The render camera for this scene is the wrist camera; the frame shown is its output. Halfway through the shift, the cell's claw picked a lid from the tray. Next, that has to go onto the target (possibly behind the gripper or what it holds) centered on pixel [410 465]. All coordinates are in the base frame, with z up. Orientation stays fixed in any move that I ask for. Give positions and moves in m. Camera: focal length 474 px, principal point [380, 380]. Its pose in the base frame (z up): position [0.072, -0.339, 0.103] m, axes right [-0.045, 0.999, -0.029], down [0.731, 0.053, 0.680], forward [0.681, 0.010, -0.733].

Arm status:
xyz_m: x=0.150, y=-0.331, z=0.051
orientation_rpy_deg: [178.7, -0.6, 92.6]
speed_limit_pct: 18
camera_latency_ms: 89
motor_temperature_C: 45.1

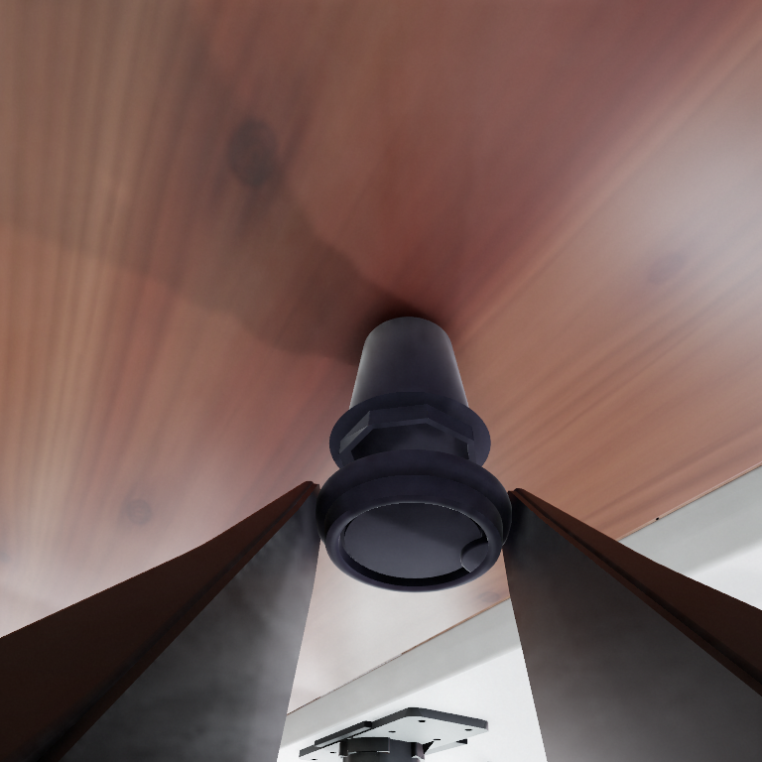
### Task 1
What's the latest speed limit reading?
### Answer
18%
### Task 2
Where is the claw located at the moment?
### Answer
x=0.150, y=-0.331, z=0.051
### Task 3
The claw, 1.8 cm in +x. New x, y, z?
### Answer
x=0.168, y=-0.331, z=0.051
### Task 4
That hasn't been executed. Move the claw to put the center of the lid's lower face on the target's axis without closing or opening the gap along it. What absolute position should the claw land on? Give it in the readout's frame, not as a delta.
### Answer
x=0.154, y=-0.331, z=0.051
